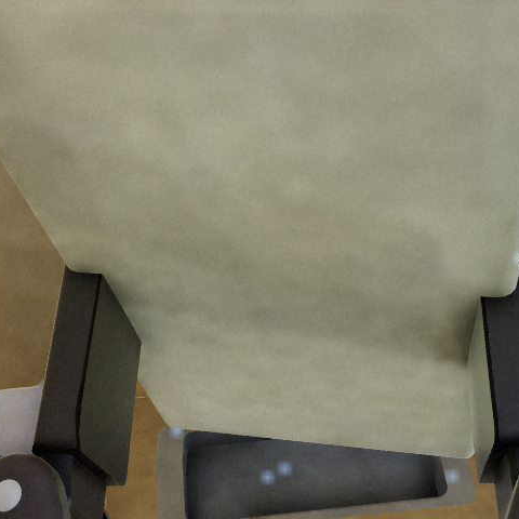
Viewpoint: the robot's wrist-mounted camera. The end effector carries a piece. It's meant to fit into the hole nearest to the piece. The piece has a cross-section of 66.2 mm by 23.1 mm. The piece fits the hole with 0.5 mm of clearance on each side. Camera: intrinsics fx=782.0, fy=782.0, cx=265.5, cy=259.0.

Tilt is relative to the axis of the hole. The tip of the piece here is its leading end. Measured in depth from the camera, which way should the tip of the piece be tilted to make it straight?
Toward the camera

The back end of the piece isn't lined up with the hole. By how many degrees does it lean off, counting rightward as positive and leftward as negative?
-8°

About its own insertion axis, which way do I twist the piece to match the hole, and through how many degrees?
Counterclockwise, through 15 degrees.

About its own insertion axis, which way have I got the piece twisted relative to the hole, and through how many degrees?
Clockwise, through 15 degrees.
